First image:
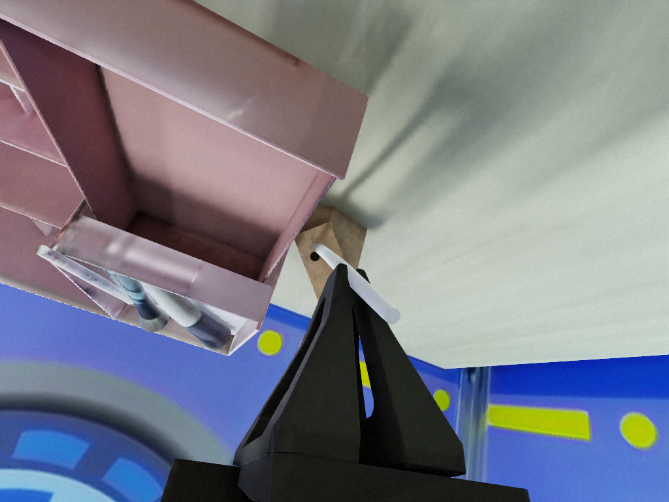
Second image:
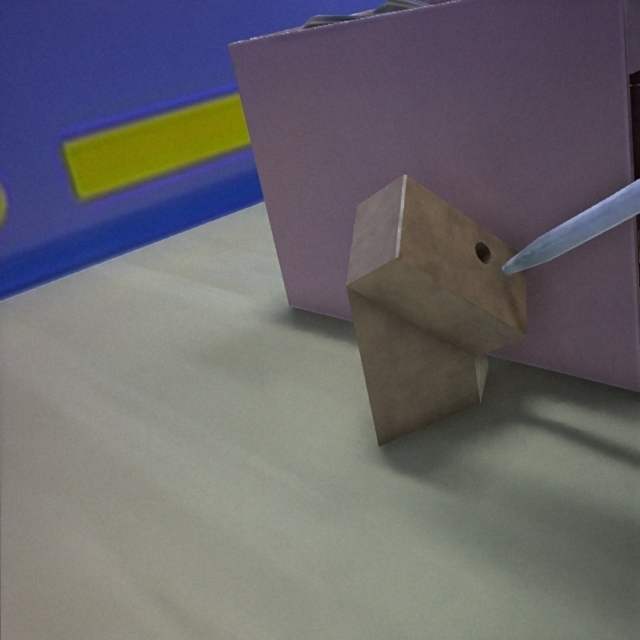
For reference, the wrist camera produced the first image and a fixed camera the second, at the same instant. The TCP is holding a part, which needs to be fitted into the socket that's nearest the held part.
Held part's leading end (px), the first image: [316, 245]
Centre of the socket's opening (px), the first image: [314, 256]
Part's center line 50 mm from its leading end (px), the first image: [330, 258]
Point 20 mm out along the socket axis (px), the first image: [314, 257]
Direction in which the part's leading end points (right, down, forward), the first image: [-0.21, -0.15, 0.97]
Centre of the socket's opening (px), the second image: [483, 253]
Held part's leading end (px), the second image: [506, 269]
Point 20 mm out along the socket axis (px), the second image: [542, 223]
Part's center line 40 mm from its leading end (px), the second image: [616, 206]
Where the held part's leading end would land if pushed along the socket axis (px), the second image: [498, 273]
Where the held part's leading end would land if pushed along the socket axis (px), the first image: [316, 246]

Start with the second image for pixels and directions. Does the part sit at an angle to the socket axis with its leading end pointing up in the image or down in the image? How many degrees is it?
Down, 4°

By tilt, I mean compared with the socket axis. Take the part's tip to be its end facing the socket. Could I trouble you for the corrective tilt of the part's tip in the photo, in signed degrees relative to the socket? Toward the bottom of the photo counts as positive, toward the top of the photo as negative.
-4°

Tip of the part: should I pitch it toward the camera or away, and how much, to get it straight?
Toward, 12°

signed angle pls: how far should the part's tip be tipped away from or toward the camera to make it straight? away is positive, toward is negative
-12°

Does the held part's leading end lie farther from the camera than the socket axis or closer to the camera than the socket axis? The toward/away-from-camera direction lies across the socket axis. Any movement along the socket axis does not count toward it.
Farther
